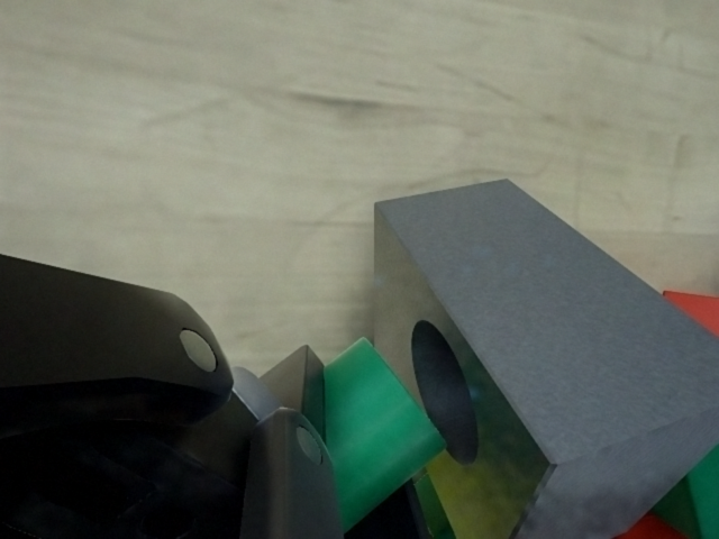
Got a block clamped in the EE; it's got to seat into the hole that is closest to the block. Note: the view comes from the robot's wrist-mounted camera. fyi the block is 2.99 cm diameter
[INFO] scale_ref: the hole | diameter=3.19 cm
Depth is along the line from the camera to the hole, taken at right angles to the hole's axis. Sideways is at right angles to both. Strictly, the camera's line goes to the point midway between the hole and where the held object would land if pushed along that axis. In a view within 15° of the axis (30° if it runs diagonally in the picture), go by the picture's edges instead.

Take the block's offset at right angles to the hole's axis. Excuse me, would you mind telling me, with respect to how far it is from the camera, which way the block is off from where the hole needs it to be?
Too far from the camera

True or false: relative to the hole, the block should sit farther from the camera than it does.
False

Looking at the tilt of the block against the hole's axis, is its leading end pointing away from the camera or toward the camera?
toward

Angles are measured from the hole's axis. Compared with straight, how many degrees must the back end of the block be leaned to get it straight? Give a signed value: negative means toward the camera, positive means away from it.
-13°

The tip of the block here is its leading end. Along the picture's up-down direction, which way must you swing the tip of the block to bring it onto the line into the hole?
Downward

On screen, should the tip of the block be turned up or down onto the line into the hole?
down

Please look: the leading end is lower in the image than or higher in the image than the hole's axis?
higher

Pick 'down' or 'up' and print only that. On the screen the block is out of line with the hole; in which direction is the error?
up
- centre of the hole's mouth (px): (439, 390)
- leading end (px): (403, 388)
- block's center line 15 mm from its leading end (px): (351, 430)
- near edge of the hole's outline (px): (466, 383)
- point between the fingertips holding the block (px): (323, 432)
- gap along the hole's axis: 7.0 mm
